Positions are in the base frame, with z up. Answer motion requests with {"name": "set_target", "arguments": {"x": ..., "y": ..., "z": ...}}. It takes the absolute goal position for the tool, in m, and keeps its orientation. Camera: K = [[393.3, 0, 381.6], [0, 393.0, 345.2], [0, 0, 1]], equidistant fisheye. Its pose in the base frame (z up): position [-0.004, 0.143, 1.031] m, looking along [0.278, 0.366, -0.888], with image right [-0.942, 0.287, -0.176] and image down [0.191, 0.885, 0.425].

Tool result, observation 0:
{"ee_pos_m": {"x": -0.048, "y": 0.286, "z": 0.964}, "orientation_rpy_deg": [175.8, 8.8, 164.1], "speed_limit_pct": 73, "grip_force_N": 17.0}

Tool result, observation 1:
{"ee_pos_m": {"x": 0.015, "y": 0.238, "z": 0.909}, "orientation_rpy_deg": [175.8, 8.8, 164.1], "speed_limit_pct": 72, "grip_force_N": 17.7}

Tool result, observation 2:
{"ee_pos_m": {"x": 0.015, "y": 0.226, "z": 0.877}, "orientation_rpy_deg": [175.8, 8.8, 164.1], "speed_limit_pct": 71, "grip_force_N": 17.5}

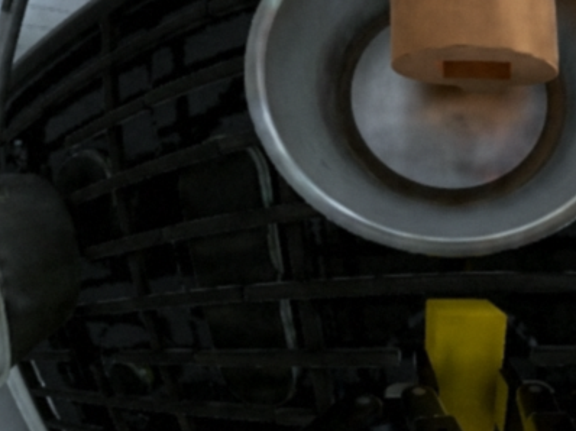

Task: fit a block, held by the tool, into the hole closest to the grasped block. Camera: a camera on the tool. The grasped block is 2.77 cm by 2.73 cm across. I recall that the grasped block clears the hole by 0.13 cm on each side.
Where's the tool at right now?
{"x": 0.015, "y": 0.226, "z": 0.877}
